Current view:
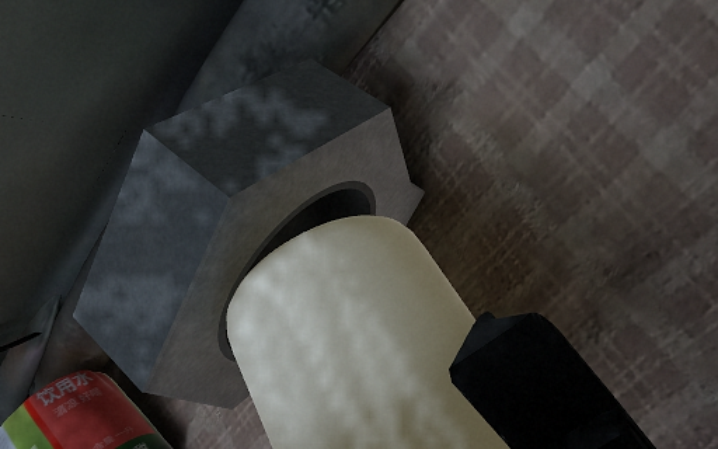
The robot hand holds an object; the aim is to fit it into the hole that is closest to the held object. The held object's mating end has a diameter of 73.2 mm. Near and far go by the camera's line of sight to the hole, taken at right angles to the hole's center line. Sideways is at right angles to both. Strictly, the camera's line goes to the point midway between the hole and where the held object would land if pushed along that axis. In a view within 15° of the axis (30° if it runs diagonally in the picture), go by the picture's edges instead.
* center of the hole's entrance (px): (304, 274)
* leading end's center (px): (317, 275)
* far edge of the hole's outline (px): (332, 296)
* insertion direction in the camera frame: [-0.74, -0.55, 0.38]
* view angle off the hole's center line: 66 degrees
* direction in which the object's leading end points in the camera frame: [-0.47, -0.74, 0.48]
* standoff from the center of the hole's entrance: 13 mm
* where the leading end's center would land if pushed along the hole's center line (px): (290, 253)
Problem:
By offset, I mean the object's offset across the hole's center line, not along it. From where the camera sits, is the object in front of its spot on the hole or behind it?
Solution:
in front
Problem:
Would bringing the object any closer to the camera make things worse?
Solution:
Yes
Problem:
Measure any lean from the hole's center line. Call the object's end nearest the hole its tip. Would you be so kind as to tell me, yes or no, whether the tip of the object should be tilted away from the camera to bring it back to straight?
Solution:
No
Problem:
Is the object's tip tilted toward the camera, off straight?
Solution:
No.
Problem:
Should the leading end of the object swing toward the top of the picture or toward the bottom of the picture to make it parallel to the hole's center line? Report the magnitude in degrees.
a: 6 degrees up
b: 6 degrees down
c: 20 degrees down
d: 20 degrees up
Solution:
c
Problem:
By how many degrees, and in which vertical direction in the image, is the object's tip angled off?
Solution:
20° up
